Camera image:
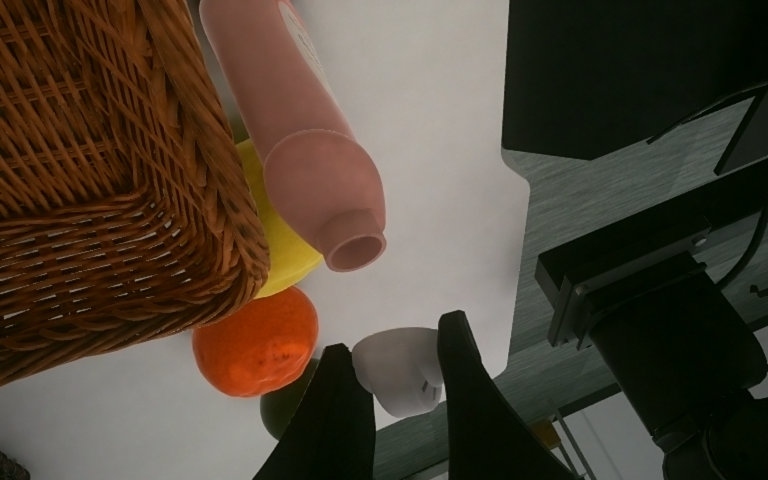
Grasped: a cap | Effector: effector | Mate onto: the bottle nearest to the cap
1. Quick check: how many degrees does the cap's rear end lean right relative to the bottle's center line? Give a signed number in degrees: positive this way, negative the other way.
-16

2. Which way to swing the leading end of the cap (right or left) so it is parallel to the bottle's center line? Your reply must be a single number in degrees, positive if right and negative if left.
-16

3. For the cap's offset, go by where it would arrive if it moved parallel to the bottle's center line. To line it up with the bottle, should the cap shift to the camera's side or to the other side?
the camera's side

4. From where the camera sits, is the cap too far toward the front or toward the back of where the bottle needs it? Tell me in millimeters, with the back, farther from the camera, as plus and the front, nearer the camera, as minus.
+7.9 mm
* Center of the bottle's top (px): (356, 253)
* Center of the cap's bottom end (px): (401, 345)
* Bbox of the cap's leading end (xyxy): [351, 324, 450, 364]
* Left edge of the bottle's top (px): (327, 266)
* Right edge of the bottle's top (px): (386, 240)
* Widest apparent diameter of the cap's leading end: 100 px
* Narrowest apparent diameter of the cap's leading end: 38 px
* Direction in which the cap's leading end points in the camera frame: [-0.10, -0.85, 0.52]
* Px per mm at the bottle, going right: 3.4

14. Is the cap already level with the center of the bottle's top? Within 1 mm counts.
No
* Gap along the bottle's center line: 28.8 mm
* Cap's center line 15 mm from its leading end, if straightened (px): (422, 393)
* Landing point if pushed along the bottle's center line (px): (365, 264)
